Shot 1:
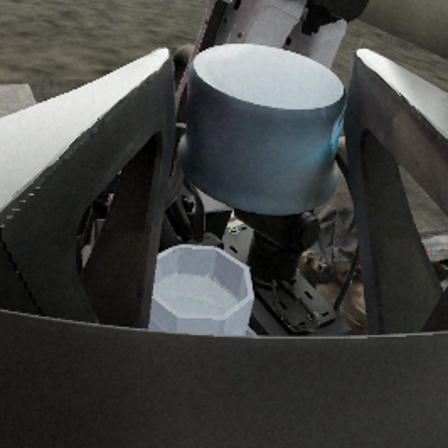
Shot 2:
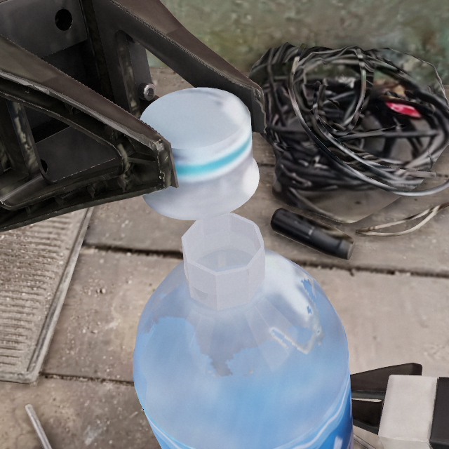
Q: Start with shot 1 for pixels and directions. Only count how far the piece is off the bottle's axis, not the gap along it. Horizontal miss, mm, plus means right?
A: 8.3 mm
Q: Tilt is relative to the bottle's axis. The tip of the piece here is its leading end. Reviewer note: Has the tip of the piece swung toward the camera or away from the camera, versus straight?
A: The tip has swung 5° away from the camera.
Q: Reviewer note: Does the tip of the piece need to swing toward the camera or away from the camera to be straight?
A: The tip needs to swing 5° toward the camera.
